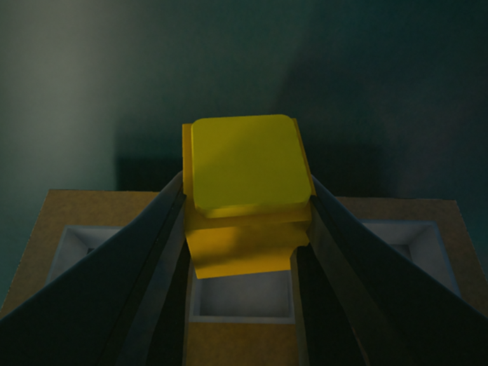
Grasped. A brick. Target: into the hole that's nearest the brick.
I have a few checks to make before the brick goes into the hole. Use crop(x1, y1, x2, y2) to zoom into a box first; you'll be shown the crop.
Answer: crop(70, 66, 370, 366)
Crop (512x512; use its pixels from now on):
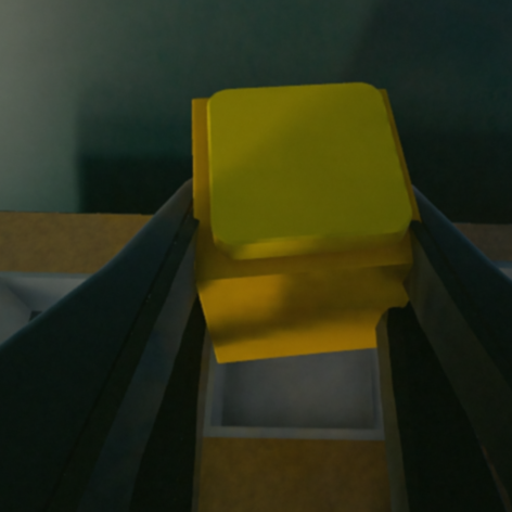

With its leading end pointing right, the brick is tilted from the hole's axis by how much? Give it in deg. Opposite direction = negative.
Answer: -1

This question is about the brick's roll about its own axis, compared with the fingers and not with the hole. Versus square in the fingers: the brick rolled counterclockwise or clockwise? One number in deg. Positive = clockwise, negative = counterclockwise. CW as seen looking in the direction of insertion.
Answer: -7

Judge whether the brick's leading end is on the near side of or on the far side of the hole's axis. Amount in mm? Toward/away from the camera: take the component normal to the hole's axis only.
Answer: 7 mm to the far side

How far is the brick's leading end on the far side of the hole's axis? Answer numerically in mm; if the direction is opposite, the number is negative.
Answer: 7

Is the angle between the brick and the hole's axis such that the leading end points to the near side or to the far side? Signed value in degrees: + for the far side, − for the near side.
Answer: 0

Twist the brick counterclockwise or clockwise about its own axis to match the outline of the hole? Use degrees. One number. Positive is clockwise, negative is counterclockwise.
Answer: 7

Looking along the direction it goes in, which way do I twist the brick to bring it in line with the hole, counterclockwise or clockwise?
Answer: Twist it 7° clockwise.

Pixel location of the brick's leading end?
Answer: (292, 279)

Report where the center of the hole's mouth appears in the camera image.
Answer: (301, 338)

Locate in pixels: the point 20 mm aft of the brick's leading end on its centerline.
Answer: (296, 233)

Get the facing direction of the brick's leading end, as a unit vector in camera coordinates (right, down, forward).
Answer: [-0.05, 0.53, 0.85]

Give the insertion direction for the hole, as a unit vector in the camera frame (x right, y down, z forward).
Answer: [-0.03, 0.53, 0.84]

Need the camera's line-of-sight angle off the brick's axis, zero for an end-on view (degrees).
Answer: 24

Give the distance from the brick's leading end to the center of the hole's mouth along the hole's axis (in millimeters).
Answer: 15

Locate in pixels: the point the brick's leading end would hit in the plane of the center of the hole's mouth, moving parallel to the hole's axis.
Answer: (290, 306)

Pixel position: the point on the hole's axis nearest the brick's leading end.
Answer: (304, 314)
